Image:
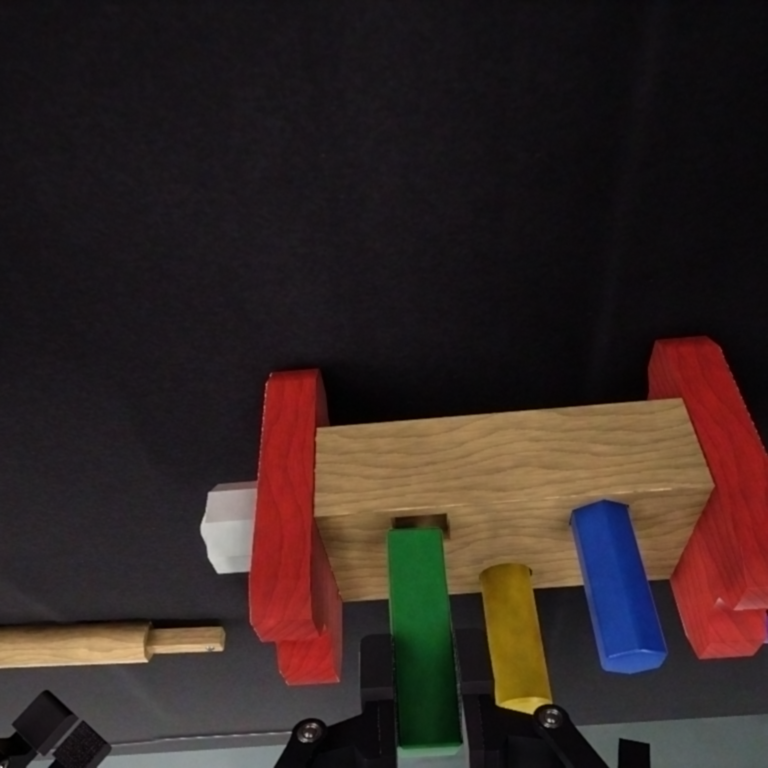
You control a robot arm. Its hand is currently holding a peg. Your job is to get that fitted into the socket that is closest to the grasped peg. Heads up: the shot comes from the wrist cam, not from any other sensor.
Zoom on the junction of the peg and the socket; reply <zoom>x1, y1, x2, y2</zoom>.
<zoom>230, 478, 520, 768</zoom>
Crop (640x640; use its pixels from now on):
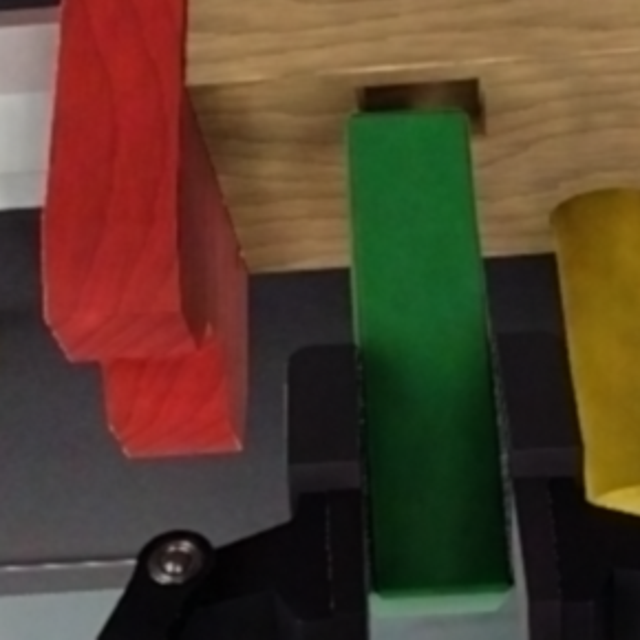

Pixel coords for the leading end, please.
(404, 131)

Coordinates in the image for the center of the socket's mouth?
(422, 113)

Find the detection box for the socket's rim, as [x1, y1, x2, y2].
[356, 78, 484, 146]

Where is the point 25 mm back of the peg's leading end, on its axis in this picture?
(419, 332)

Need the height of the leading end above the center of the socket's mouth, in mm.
3.5

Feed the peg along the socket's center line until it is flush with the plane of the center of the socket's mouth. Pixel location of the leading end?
(402, 106)

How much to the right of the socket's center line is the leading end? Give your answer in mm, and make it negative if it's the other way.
-2.4

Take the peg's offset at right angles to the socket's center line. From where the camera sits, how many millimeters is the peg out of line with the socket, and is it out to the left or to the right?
2.4 mm, to the left

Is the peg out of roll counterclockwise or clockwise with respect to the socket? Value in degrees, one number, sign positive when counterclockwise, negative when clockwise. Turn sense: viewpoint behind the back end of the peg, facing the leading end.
-5

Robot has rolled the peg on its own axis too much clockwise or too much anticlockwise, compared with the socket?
clockwise

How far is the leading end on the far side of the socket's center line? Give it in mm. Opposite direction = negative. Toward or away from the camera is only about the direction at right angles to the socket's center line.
-2.2

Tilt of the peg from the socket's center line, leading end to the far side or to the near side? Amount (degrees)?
6 degrees to the near side
